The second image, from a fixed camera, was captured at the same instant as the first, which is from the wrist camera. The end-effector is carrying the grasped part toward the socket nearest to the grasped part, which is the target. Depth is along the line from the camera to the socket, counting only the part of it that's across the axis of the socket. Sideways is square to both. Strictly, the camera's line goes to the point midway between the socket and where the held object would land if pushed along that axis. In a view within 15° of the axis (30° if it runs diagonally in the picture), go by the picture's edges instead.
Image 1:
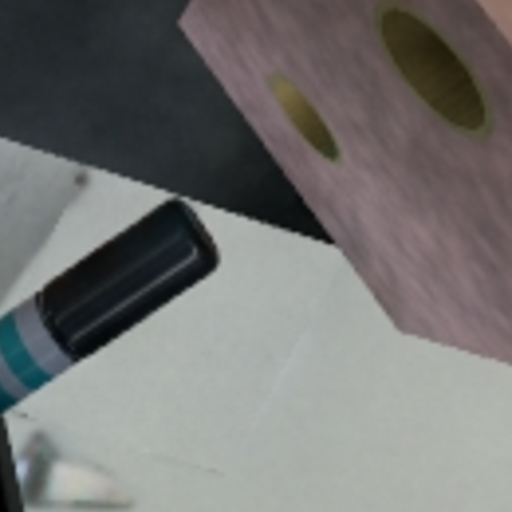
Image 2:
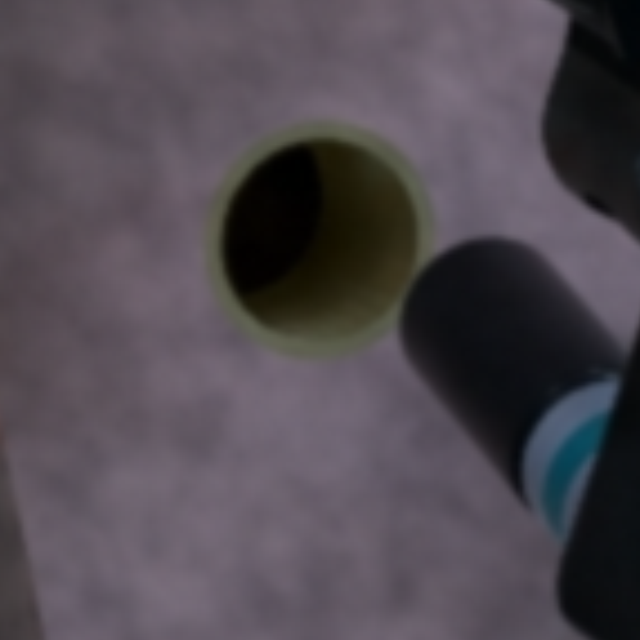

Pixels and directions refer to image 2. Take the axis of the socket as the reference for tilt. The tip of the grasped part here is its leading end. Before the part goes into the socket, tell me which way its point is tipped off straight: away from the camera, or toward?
Toward

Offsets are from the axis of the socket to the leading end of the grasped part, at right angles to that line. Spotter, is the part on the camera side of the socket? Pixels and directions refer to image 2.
No

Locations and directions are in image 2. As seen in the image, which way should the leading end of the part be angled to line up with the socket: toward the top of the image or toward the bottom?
bottom

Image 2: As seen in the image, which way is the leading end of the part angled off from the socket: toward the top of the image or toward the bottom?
top
